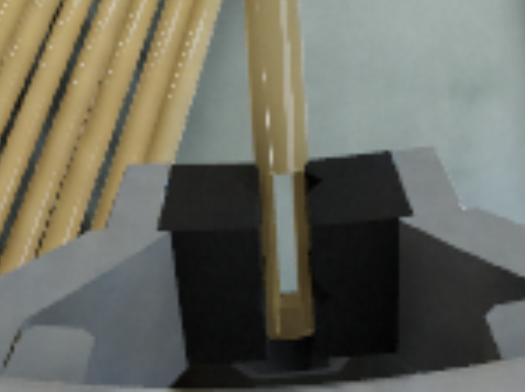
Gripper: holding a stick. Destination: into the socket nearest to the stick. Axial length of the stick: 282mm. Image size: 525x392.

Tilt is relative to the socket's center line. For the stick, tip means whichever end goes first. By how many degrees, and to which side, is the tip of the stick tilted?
5° to the right

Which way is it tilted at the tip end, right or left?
right

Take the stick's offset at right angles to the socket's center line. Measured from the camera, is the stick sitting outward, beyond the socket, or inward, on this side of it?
Inward

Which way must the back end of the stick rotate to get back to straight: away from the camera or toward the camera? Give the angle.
Toward the camera, 4°

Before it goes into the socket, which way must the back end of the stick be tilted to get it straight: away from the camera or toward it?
The back end must be tilted 4° toward the camera.
